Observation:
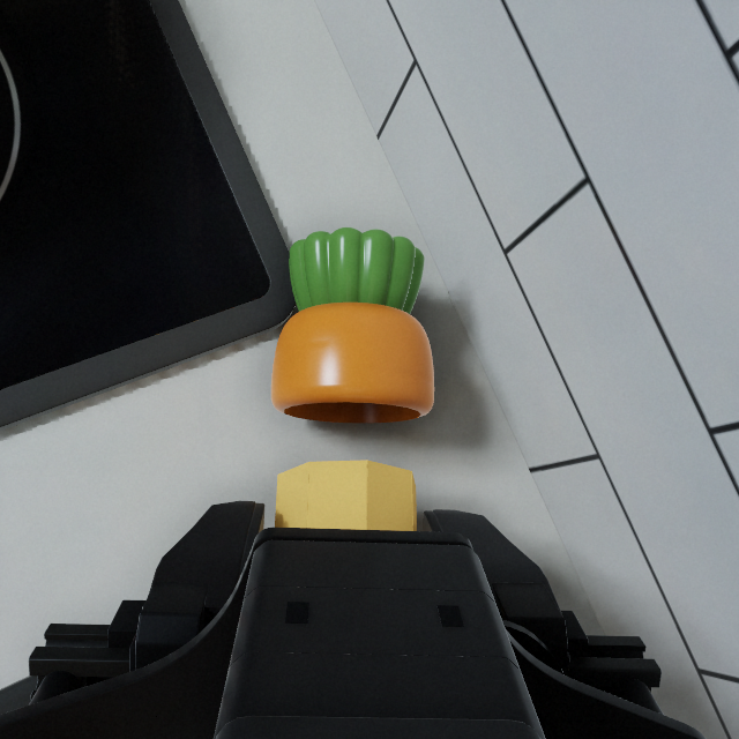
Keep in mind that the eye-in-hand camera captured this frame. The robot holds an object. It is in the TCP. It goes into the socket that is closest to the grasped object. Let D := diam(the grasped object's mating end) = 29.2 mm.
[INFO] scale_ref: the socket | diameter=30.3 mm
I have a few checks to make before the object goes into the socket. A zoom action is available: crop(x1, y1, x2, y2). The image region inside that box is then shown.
crop(200, 350, 460, 610)
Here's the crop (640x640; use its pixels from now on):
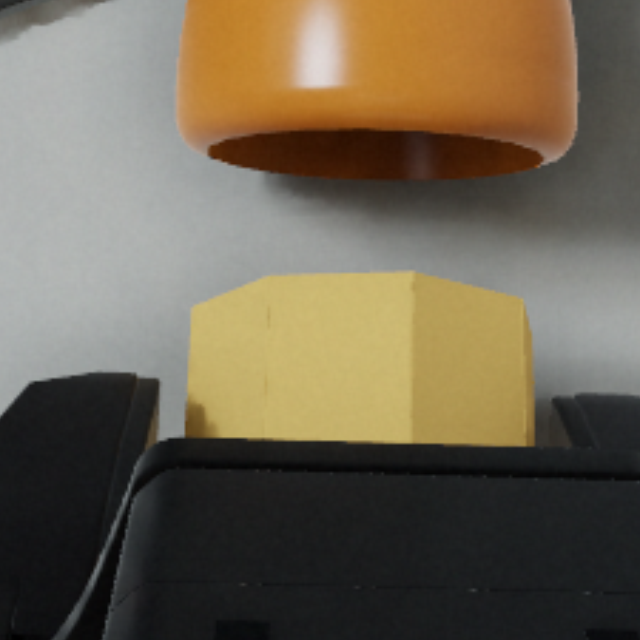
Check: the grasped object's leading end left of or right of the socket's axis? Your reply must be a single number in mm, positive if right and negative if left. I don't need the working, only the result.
-0.5
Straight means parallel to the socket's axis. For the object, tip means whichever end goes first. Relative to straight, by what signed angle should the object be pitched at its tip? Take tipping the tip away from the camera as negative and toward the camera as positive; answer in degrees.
+12°
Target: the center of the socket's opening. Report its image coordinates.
(375, 155)
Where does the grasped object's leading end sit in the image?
(366, 320)
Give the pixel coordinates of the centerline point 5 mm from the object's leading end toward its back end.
(364, 375)
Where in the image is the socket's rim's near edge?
(376, 128)
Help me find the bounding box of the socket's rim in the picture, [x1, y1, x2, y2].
[206, 128, 544, 179]
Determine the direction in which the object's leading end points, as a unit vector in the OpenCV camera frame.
[0.01, -0.92, 0.40]
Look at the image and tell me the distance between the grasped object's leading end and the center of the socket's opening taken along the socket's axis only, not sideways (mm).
14.9 mm
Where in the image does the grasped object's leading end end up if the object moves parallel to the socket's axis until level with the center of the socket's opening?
(370, 156)
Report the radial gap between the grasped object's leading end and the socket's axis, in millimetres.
0.5 mm
